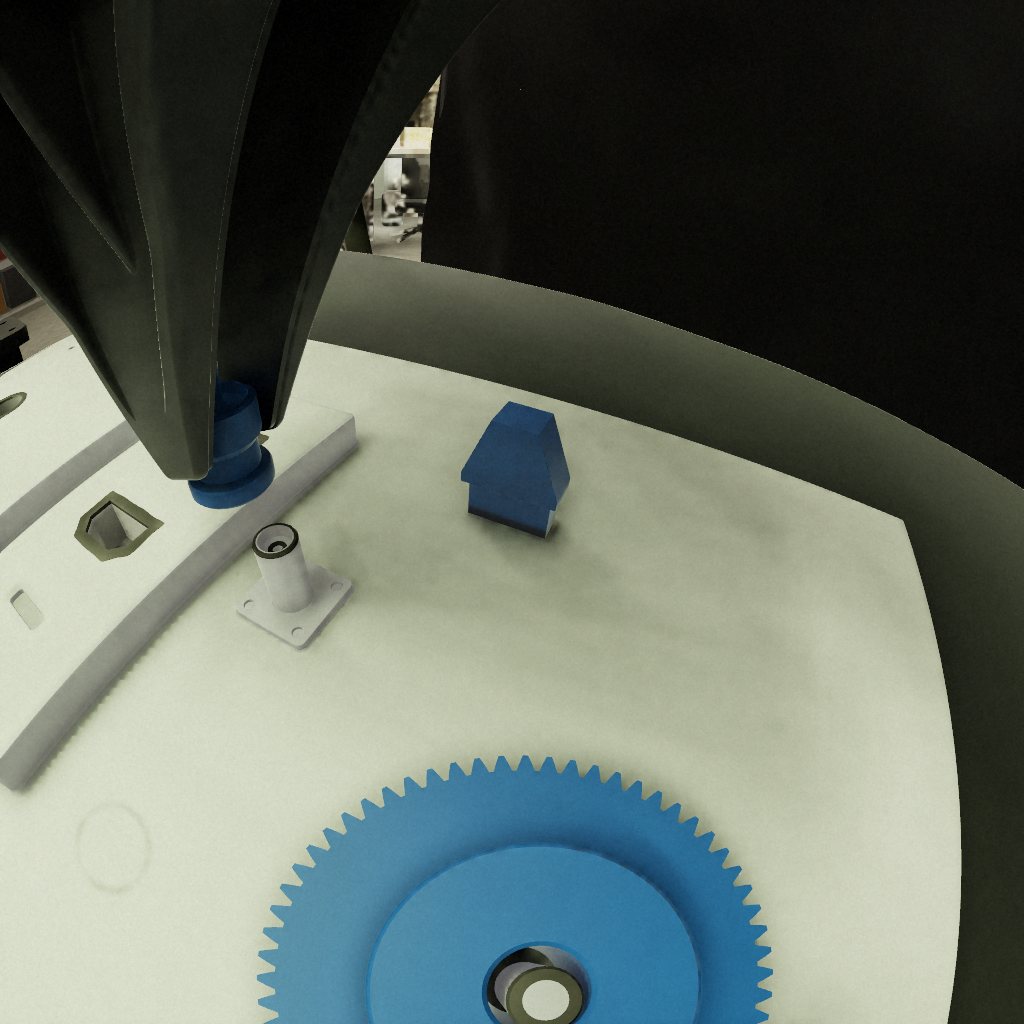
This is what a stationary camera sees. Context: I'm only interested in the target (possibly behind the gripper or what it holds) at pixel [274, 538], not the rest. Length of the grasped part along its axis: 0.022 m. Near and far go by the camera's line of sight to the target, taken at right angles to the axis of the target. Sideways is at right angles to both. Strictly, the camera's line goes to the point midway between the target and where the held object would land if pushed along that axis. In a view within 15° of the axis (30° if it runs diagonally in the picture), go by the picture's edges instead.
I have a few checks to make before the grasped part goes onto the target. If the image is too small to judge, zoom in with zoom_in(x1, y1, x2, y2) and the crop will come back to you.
zoom_in(150, 400, 370, 620)
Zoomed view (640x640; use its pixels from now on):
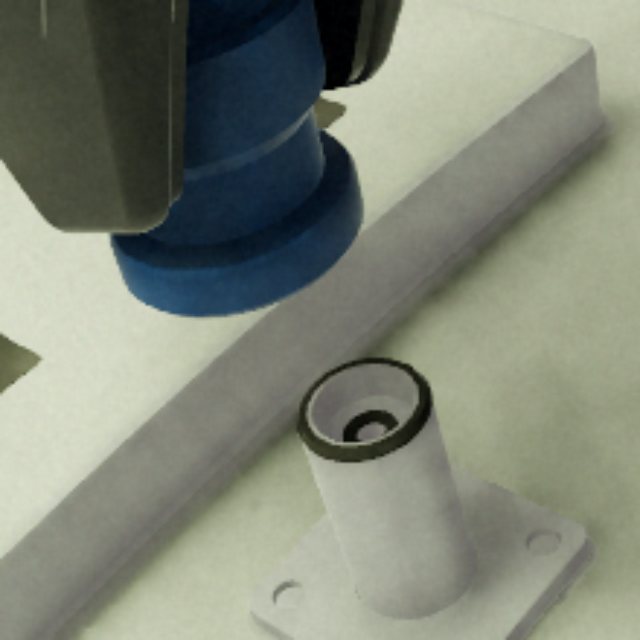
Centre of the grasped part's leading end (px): (242,239)
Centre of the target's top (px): (362,403)
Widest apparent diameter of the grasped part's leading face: 253 px
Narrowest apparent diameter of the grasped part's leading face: 143 px
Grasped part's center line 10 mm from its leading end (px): (202,86)
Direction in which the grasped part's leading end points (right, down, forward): [-0.09, 0.77, 0.64]
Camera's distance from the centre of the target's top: 8.9 cm
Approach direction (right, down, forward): [-0.09, 0.75, 0.65]
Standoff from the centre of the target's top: 9.7 mm
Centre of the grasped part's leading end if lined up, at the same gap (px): (324,273)
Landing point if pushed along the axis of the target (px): (282,366)
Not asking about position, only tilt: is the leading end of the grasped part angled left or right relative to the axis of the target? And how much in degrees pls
Left, 1 degree
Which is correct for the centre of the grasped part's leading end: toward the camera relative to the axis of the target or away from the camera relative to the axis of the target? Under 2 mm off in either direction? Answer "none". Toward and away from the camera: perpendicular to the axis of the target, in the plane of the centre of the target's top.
Away
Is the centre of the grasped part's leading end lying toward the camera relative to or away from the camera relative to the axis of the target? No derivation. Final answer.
Away
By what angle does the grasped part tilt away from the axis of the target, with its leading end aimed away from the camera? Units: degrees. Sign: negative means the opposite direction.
-1
